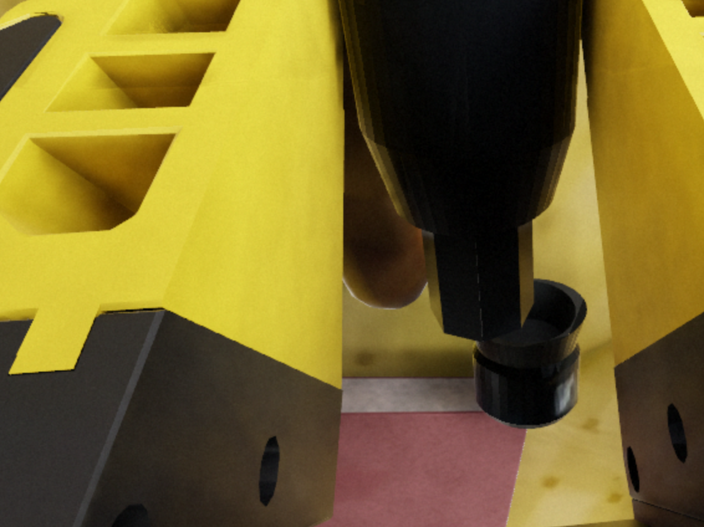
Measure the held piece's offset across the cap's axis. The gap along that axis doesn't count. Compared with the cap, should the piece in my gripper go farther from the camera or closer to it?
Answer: It should go farther from the camera.
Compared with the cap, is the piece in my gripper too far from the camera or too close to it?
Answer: It's too close to the camera.
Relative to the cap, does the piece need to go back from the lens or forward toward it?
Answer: Back from the lens, 18 mm.
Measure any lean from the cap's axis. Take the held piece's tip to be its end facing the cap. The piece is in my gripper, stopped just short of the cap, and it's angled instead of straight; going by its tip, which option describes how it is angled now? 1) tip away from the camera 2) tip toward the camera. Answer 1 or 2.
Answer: 1
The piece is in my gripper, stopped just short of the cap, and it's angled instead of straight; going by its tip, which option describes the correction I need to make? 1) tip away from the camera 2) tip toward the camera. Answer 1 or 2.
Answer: 2
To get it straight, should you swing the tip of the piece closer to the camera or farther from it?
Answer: closer
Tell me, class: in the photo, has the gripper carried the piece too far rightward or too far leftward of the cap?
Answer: It has carried it too far leftward.
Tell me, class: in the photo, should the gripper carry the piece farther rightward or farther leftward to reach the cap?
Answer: It should carry it farther rightward.
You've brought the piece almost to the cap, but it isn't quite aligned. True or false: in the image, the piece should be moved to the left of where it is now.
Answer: False
